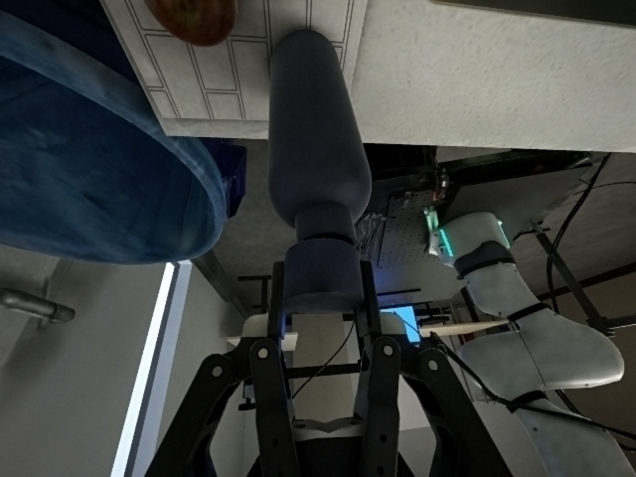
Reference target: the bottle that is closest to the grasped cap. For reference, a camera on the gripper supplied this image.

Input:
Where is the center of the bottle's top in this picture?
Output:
[327, 248]

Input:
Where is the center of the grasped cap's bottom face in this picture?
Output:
[321, 256]

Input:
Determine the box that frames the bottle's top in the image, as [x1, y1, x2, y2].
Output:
[296, 231, 357, 261]

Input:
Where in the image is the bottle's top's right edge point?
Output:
[357, 244]

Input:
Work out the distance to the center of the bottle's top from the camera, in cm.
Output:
14.2 cm

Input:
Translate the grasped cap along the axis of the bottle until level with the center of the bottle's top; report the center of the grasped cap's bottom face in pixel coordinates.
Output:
[320, 245]

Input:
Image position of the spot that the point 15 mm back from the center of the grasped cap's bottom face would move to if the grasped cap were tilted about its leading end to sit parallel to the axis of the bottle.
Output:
[324, 281]

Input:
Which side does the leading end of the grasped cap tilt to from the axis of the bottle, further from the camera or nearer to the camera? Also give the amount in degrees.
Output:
1° further

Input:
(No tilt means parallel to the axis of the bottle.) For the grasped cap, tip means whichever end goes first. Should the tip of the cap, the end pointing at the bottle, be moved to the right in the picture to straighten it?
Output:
No

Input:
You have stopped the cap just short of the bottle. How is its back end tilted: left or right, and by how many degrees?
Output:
Left, 4°

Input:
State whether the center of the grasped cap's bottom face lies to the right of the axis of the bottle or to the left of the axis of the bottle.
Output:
Left

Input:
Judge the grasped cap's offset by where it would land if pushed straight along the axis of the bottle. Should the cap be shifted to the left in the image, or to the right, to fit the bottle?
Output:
It should be shifted to the right.
